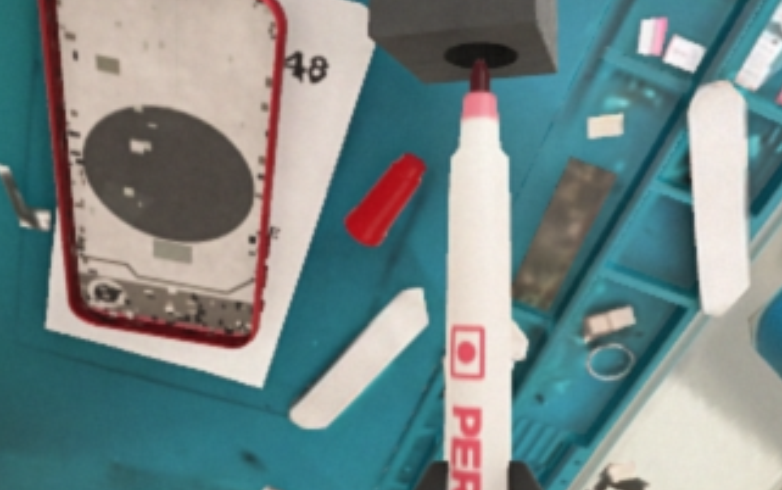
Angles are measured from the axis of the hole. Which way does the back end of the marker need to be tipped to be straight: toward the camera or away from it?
The back end needs to be tipped away from the camera.

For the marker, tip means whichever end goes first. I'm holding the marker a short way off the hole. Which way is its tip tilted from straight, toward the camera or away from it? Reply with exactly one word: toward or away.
away
